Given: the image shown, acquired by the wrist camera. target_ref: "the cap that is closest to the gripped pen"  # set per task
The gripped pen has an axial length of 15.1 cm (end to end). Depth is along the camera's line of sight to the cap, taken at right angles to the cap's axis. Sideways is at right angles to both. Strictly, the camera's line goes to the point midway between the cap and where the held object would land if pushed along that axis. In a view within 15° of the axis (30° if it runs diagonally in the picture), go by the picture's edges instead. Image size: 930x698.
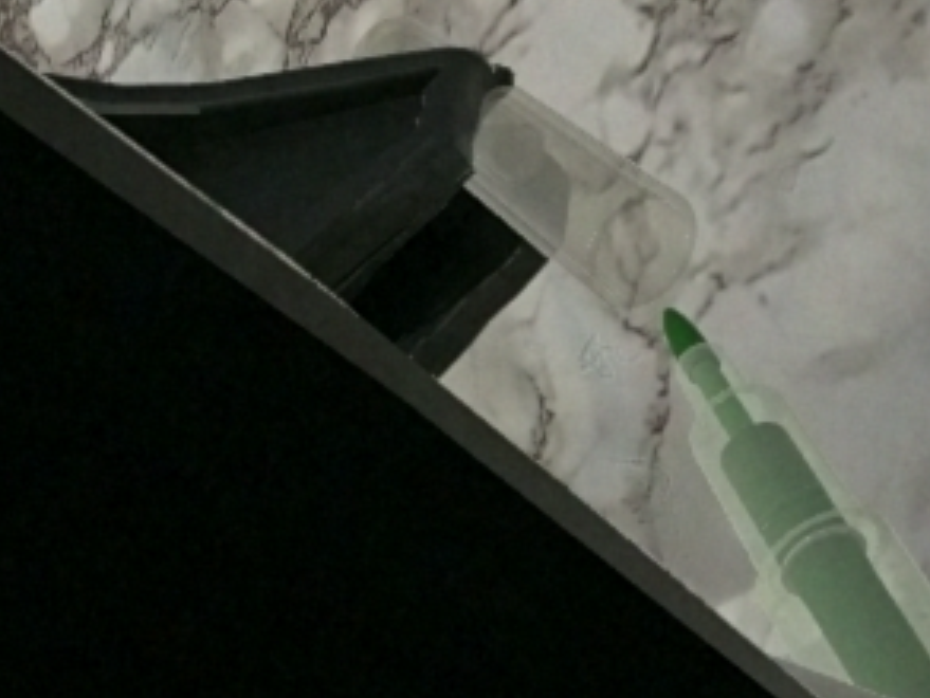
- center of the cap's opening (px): (643, 249)
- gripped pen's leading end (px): (666, 309)
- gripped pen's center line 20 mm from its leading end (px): (778, 489)
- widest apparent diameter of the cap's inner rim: 110 px
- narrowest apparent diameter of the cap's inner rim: 78 px
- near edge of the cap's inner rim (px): (611, 225)
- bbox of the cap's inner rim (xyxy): [597, 199, 687, 298]
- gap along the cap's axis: 8.0 mm
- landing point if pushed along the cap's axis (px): (606, 263)
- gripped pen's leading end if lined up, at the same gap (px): (703, 294)

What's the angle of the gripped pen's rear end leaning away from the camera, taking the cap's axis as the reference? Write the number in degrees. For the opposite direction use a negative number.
-4

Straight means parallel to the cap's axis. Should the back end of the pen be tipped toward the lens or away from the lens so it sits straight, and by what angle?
Away from the lens, 4°

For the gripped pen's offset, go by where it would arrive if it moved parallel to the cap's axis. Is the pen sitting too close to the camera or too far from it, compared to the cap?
Too close
